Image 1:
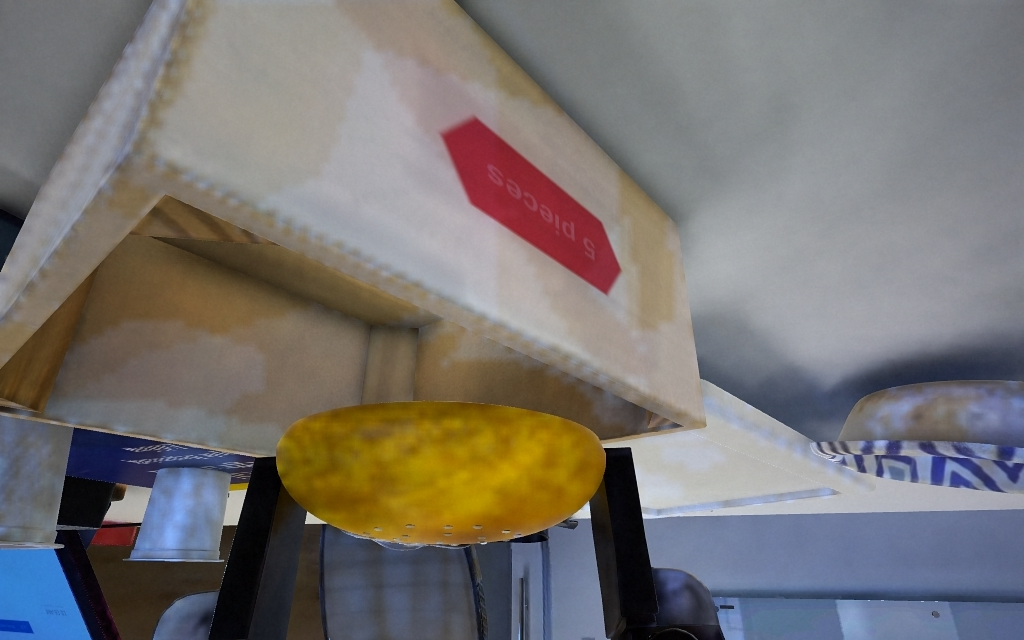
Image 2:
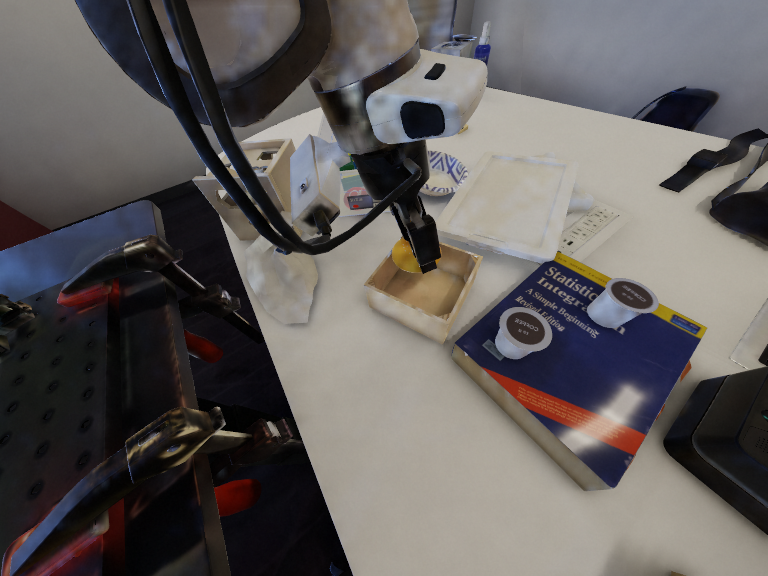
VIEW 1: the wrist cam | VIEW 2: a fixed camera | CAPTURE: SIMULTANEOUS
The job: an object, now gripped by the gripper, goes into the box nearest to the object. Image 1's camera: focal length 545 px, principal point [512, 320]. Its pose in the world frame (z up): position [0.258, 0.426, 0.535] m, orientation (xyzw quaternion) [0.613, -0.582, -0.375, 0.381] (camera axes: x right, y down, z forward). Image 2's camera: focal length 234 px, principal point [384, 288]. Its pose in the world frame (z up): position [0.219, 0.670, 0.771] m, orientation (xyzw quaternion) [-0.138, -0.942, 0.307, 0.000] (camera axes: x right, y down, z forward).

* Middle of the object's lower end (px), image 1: [447, 443]
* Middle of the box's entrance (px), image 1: [339, 415]
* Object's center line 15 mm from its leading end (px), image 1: [443, 510]
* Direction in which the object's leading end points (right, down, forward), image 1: [0.00, -0.90, 0.44]
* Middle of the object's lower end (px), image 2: [416, 255]
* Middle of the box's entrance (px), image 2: [424, 270]
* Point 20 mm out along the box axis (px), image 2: [425, 261]
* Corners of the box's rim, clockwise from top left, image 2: [407, 232], [479, 257], [446, 321], [367, 284]
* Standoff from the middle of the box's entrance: 7.1 mm
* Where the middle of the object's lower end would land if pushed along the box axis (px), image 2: [416, 258]
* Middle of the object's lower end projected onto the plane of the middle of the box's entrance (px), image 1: [448, 414]
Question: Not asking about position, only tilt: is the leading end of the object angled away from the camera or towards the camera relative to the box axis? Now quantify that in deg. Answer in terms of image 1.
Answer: 1° away
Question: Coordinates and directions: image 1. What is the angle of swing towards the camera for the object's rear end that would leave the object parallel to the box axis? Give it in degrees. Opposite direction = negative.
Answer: -1
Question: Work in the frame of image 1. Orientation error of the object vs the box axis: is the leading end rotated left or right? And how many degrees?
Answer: 1° left
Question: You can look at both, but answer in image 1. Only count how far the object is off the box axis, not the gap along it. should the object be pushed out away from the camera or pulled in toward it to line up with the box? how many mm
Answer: pushed out away from the camera, 8.0 mm
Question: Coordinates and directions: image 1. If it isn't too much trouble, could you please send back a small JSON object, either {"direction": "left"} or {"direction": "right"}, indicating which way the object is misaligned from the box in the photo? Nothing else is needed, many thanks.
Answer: {"direction": "right"}
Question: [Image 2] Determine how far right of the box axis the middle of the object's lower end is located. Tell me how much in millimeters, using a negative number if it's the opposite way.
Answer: -13.4
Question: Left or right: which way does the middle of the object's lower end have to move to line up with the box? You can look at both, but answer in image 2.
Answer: Right
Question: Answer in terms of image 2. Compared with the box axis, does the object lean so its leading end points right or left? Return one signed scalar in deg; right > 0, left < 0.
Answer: 1
